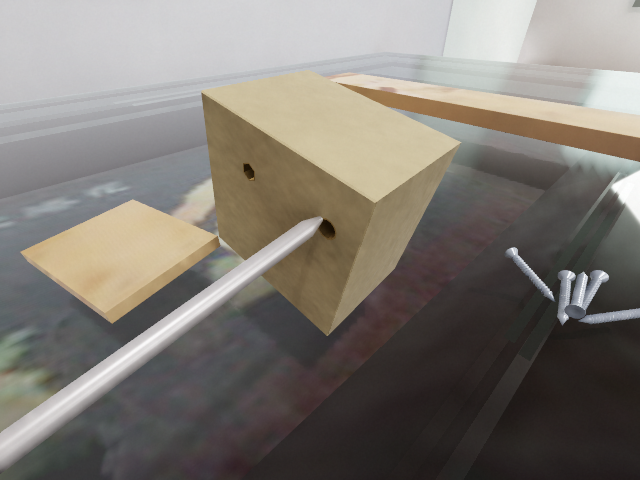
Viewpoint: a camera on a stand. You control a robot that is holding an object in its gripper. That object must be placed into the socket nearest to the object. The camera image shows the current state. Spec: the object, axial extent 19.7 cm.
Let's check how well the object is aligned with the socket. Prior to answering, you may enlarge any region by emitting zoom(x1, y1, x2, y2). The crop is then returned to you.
zoom(220, 160, 340, 280)
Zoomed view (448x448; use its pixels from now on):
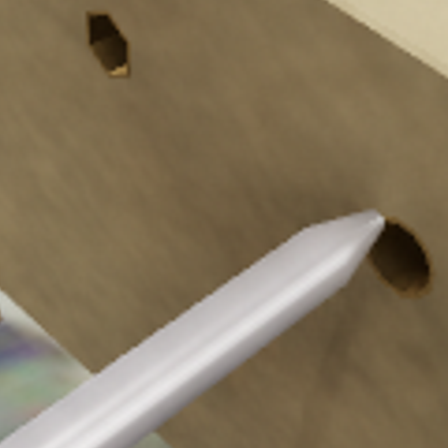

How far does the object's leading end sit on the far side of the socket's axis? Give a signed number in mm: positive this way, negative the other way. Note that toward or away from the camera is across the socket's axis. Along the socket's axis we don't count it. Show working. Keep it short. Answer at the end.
Leading end at (375,219), socket at (398,257)
Gap along the axis ≈ 0.9 mm
Pushed straight in, it lands at (383,215)
Its miss has a component of 11.1 px nearer to the camera
Scale that way ≈ 8.07 px/mm
Offset = 11.1 / 8.07 = 1.4 mm
So: -1.4

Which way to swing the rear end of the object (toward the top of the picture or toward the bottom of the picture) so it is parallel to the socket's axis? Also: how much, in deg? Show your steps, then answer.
Leading end at (375,219)
20 mm back along its center line: (178,363)
If it were straight, that would be at (175,347)
The difference has a component of 14.6 px toward the bottom of the picture
At about 15.1 px/mm, that's 14.6 / 15.1 = 1.0 mm
Its rear end leans asin(1.0 / 20) = 3° that way, so its leading end points toward the top of the picture
So: Up, 3 degrees

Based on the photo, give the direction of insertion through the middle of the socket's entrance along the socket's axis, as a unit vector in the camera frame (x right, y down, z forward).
[0.66, -0.46, 0.59]
